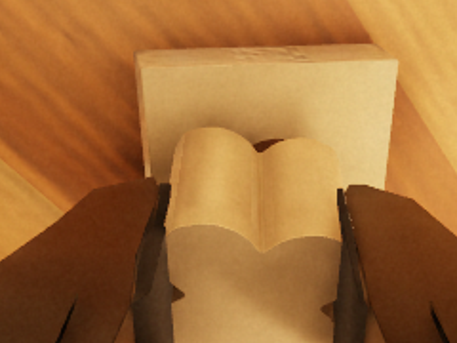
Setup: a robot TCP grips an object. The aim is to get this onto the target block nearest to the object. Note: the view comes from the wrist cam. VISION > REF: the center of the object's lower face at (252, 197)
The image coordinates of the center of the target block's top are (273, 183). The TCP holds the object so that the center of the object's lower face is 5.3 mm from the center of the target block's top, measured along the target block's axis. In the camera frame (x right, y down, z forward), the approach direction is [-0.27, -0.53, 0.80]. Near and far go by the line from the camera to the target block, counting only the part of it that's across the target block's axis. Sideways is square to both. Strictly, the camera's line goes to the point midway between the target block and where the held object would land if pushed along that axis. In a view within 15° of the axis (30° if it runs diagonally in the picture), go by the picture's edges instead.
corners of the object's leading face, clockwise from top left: (176, 121), (346, 142), (317, 263), (166, 248)
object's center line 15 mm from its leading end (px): (252, 252)
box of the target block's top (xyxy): [140, 50, 401, 303]
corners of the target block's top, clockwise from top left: (140, 69), (401, 50), (375, 270), (159, 303)
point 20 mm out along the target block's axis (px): (310, 242)
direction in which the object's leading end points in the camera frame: [-0.03, -0.61, 0.79]
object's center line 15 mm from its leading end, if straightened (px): (277, 244)
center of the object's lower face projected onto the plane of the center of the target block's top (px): (244, 183)
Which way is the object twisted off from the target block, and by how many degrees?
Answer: Clockwise, 7°
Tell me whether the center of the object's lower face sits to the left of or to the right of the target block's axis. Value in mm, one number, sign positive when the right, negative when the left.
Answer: -4.4
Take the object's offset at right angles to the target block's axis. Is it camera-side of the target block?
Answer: Yes.
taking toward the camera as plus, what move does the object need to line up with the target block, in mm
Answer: -3.1 mm
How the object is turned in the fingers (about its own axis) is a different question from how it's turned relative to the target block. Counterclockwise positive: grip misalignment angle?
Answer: -7°
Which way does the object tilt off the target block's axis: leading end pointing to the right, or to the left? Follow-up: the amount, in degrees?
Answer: 15 degrees right
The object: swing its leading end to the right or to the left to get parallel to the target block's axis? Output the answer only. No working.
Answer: left
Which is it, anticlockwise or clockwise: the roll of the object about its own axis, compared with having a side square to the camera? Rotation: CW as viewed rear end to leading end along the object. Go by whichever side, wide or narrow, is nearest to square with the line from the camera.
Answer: clockwise
